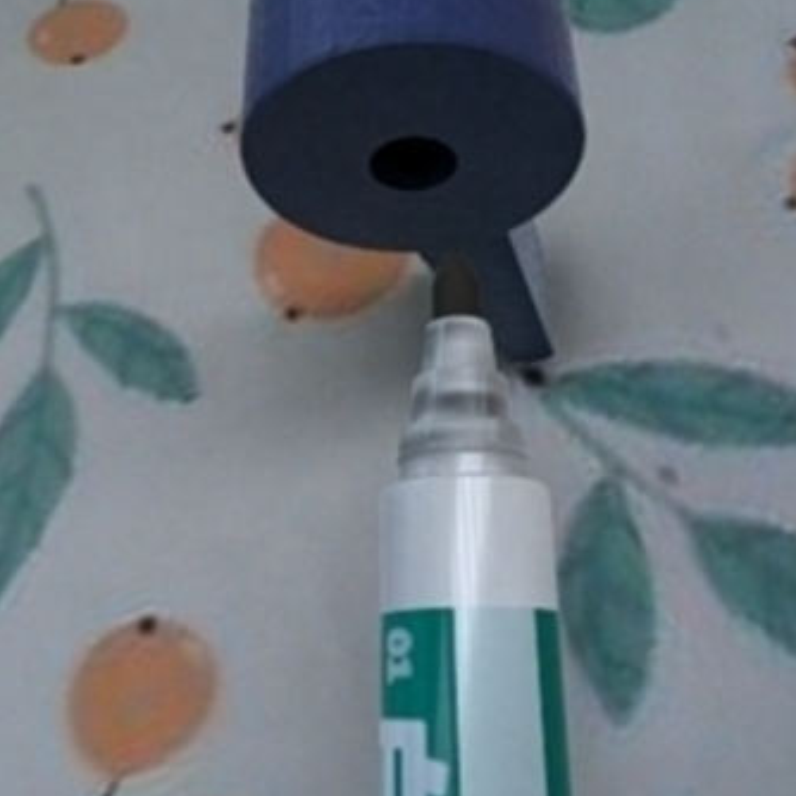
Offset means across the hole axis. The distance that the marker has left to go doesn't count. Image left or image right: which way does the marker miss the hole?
Image right

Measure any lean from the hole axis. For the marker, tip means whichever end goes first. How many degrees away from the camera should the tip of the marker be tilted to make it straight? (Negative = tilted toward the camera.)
4°

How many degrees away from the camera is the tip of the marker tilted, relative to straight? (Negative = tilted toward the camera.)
-4°
